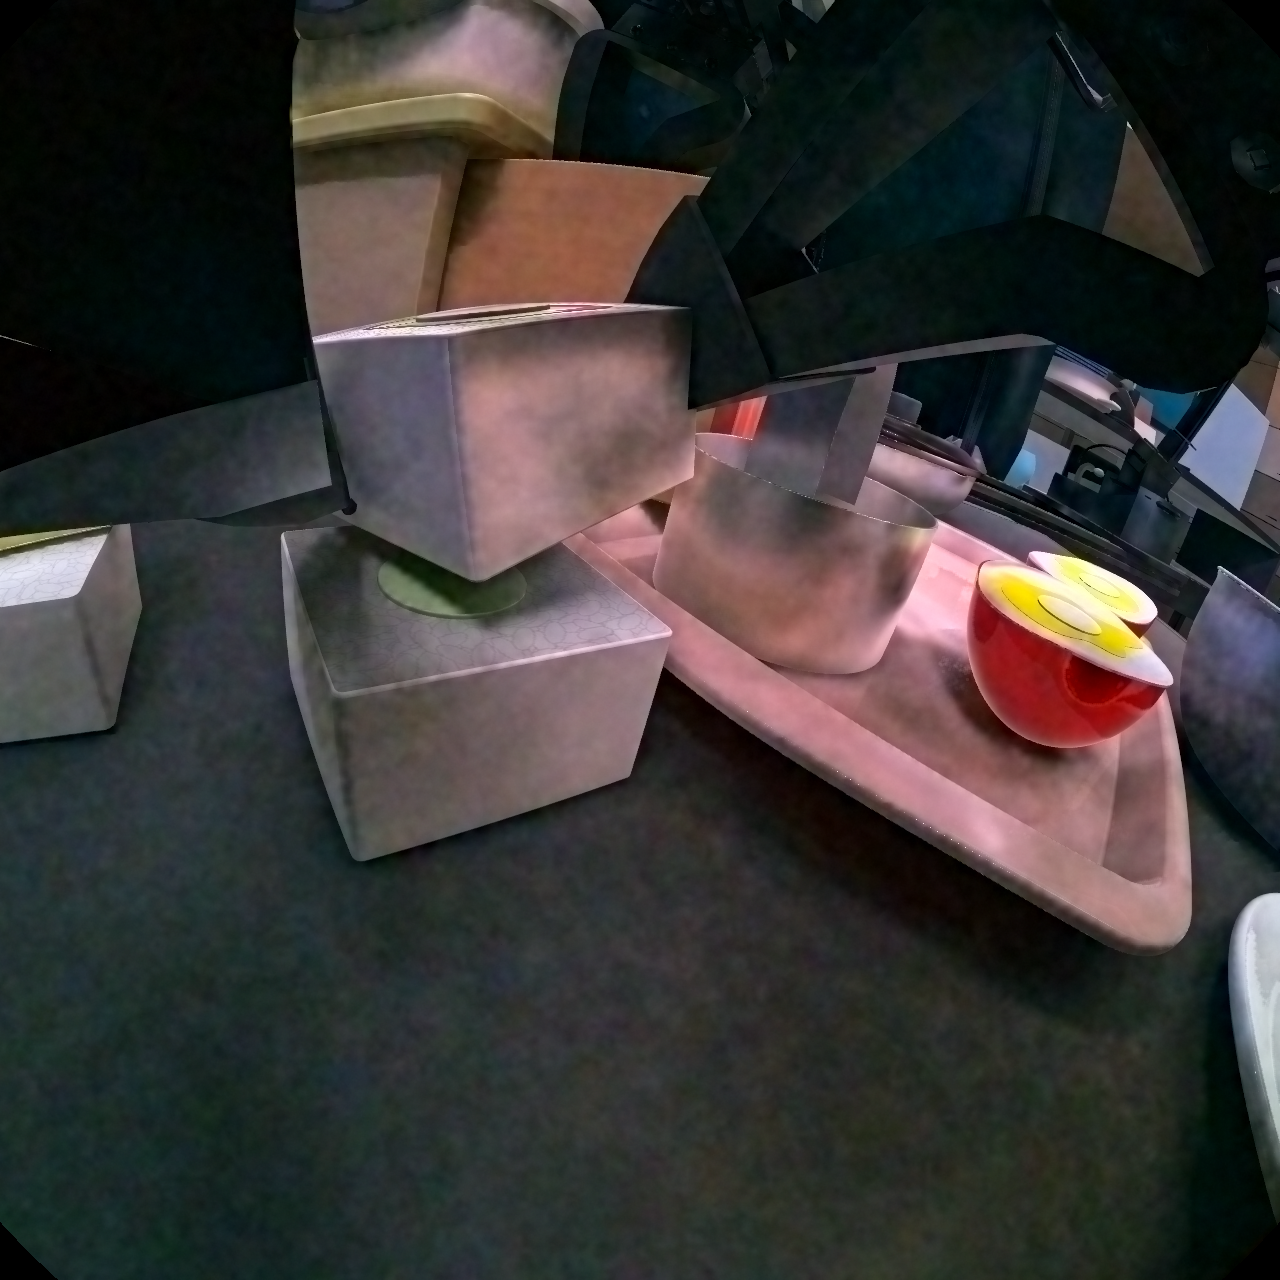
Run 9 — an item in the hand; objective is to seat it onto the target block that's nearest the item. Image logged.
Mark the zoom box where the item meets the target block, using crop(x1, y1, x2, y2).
crop(120, 230, 770, 880)
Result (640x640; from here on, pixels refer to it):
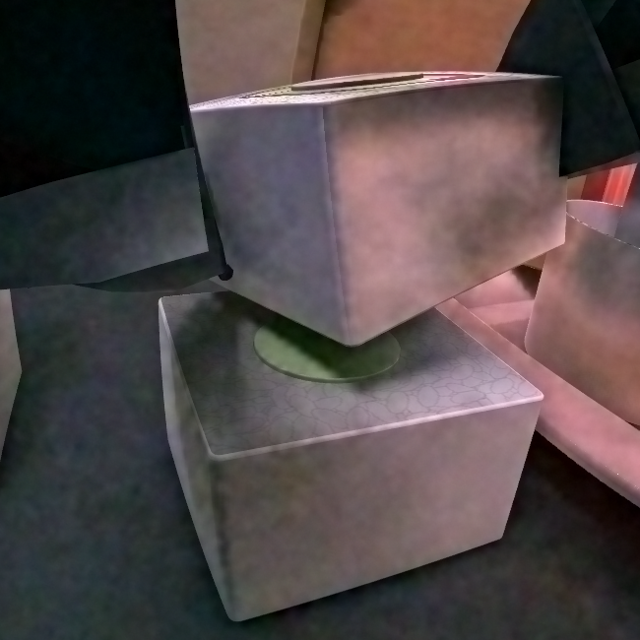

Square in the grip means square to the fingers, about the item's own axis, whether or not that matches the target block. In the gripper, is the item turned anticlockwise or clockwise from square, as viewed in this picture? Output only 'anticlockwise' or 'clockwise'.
anticlockwise

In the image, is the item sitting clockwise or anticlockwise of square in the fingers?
anticlockwise

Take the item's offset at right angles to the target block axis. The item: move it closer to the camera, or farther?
Closer

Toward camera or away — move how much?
12.0 mm toward the camera.

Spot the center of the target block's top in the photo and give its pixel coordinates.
[333, 335]

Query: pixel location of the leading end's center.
[371, 257]

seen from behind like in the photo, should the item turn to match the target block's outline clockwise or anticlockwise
clockwise

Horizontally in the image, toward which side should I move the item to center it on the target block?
The left.

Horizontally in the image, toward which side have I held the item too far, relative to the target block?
The right.

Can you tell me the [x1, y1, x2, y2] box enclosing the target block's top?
[156, 275, 551, 455]

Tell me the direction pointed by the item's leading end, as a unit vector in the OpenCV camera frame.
[-0.01, 0.82, 0.58]

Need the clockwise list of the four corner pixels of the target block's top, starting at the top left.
[156, 292], [401, 275], [551, 392], [208, 455]

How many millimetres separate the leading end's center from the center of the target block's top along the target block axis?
6.5 mm

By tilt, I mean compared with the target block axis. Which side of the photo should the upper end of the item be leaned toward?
The right.

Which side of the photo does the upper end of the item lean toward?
The left.

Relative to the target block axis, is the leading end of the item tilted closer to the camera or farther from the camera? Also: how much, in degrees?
Farther, 2.9 deg

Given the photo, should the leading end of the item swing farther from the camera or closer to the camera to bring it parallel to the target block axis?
Closer

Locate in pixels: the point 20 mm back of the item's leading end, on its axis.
[358, 107]

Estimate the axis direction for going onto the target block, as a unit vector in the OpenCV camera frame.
[-0.23, 0.85, 0.48]

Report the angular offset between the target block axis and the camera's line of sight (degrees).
64.7 deg

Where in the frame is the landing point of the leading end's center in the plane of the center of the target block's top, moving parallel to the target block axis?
[365, 301]
